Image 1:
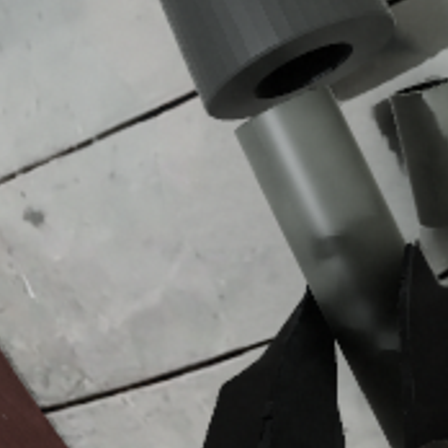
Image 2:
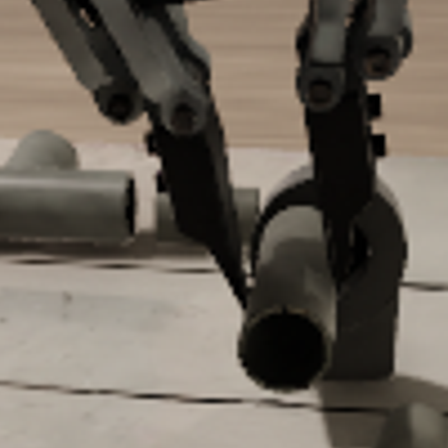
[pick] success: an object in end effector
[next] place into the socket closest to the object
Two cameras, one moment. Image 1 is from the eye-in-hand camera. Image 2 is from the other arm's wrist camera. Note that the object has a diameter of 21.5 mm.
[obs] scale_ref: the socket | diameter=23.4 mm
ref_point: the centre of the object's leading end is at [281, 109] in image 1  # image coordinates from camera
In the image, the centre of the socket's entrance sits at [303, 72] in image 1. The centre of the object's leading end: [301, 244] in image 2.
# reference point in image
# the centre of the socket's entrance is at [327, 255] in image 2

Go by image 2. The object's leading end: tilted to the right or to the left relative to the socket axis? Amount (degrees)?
0°
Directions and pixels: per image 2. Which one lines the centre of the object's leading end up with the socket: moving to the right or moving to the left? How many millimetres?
Right, 7.3 mm
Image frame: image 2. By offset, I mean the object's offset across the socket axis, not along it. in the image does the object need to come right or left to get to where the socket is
right
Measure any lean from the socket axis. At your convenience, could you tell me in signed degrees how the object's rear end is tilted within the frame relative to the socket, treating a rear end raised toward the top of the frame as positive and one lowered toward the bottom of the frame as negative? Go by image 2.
-7°
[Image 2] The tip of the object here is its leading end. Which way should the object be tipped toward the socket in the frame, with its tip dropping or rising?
dropping
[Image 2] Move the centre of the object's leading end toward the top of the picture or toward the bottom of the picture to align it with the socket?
Down
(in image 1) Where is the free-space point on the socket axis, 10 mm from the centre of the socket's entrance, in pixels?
[324, 113]
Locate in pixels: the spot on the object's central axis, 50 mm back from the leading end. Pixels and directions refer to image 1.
[387, 326]
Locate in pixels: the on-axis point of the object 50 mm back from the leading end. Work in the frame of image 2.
[291, 308]
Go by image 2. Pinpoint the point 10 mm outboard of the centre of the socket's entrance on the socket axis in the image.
[326, 262]
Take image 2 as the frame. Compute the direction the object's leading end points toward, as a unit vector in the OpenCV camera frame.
[0.12, -0.50, 0.86]
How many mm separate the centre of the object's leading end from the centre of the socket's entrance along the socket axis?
6.0 mm
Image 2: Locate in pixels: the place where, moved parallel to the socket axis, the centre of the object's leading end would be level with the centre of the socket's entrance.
[302, 240]
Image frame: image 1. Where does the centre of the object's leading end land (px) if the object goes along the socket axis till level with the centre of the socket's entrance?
[269, 83]
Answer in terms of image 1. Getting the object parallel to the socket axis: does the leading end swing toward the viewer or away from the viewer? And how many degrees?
Away, 7°
